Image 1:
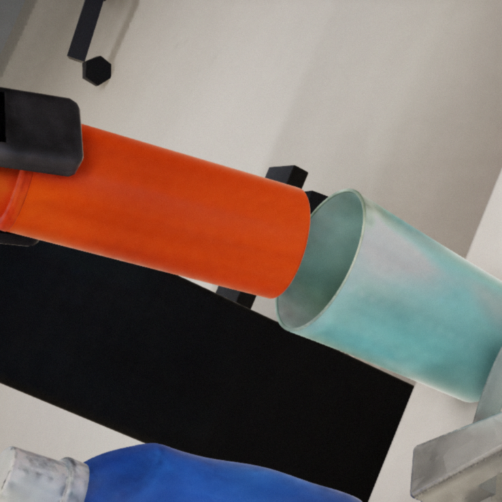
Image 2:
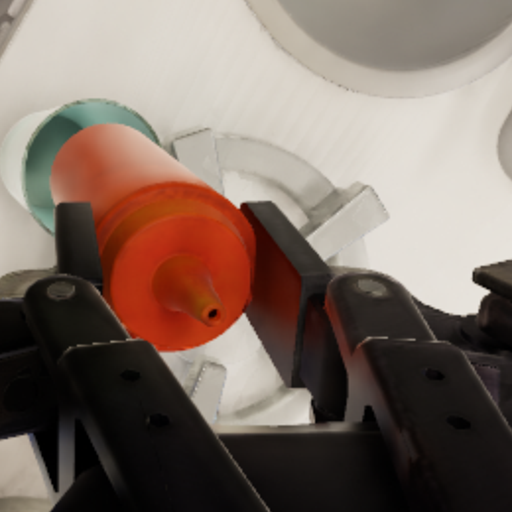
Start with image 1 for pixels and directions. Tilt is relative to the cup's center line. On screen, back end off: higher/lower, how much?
Lower, 10°
